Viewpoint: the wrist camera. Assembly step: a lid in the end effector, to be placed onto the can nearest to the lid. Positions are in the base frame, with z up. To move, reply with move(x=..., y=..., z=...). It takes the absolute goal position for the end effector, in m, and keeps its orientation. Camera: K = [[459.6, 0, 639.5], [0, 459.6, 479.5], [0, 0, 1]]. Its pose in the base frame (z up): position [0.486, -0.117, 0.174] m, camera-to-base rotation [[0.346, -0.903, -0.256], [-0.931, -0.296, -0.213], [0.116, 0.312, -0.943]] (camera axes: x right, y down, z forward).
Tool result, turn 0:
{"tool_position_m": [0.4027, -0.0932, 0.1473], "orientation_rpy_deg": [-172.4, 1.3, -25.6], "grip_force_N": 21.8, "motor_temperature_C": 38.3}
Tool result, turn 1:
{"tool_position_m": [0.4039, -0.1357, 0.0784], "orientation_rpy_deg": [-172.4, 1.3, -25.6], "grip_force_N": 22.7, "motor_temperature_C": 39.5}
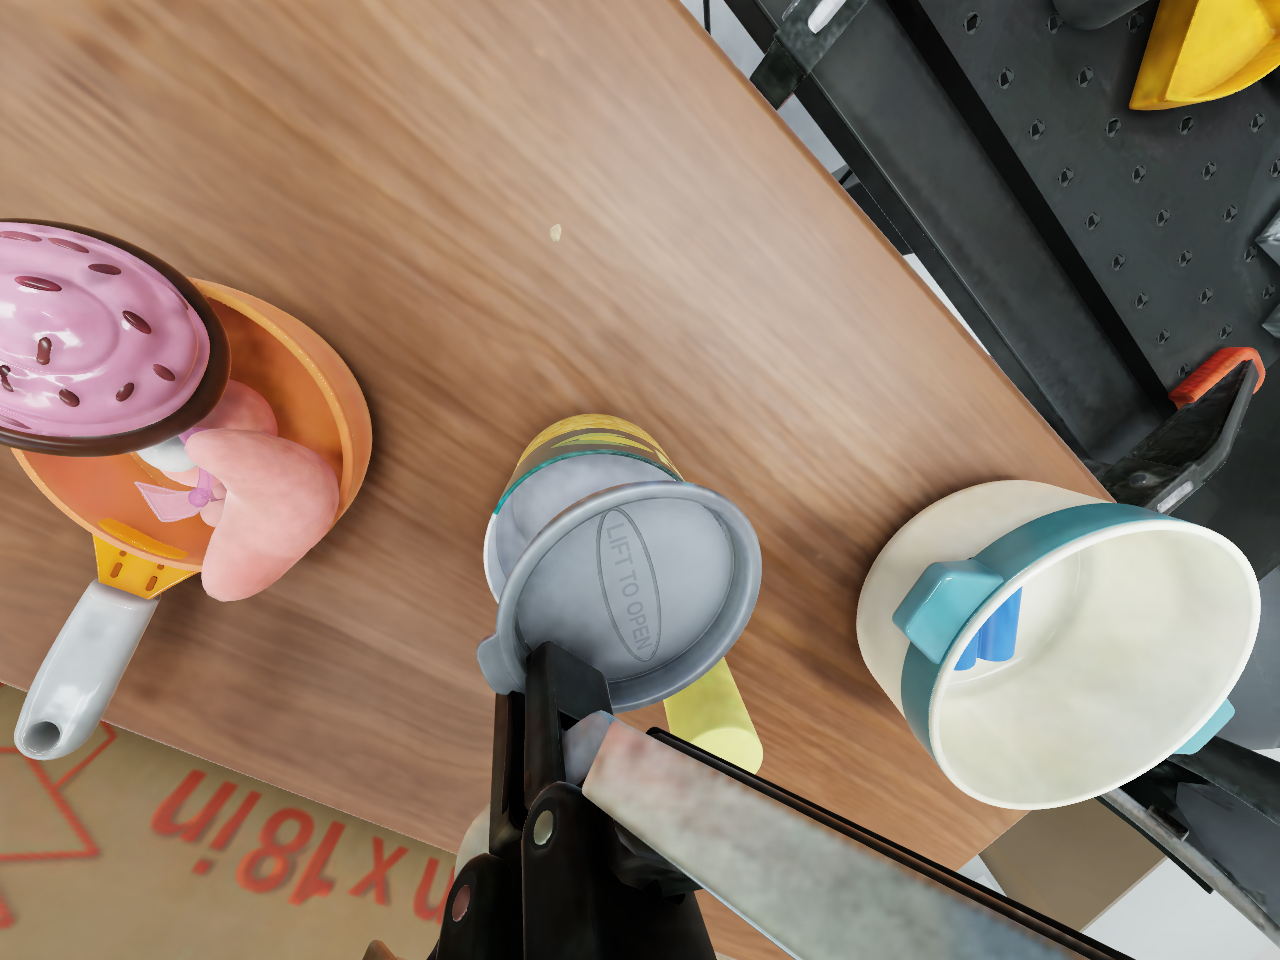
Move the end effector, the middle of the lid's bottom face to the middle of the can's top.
move(x=0.4017, y=-0.1289, z=0.0620)
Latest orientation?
[-172.4, 1.3, -25.6]
